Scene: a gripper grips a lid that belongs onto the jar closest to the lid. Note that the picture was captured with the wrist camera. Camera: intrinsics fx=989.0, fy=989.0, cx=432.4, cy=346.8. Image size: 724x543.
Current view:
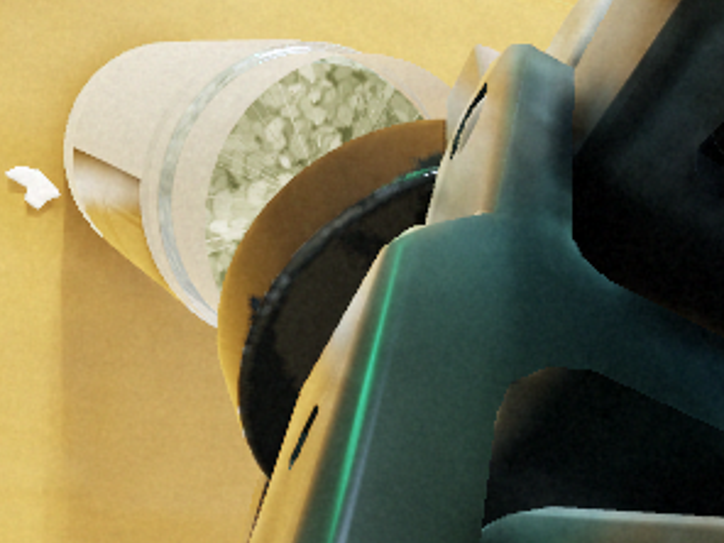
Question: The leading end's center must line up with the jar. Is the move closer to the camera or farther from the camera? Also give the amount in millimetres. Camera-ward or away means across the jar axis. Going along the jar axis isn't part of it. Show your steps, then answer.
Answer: Leading end at (419, 312), jar at (326, 208)
Gap along the axis ≈ 25.6 mm
Pushed straight on, it lands at (329, 269)
Its miss has a component of 25.8 px farther from the camera
Scale that way ≈ 6.9 px/mm
Offset = 25.8 / 6.9 = 3.7 mm
Final answer: Closer, 3.7 mm

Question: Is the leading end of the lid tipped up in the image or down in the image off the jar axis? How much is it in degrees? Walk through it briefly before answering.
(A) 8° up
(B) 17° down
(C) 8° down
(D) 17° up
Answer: Leading end at (419, 312)
10 mm back along its center line: (450, 359)
If it were straight, that would be at (464, 333)
The difference has a component of 29.2 px down in the image
At about 9.59 px/mm, that's 29.2 / 9.59 = 3.0 mm
Its rear end leans asin(3.0 / 10) = 17° that way, so its leading end points up in the image
Final answer: D

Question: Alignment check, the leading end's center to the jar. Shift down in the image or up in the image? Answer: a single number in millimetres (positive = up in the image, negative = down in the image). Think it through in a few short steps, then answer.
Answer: Leading end at (419, 312), jar at (326, 208)
Gap along the axis ≈ 25.6 mm
Pushed straight on, it lands at (329, 269)
Its miss has a component of 54.6 px down in the image
Scale that way ≈ 7.54 px/mm
Offset = 54.6 / 7.54 = 7.2 mm
Final answer: 7.2

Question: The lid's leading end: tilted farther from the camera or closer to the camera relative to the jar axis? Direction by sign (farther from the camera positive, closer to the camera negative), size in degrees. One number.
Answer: 0
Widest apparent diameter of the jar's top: 282 px
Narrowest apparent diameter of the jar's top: 256 px
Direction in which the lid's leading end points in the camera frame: [-0.34, -0.52, 0.78]
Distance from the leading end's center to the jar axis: 8.2 mm
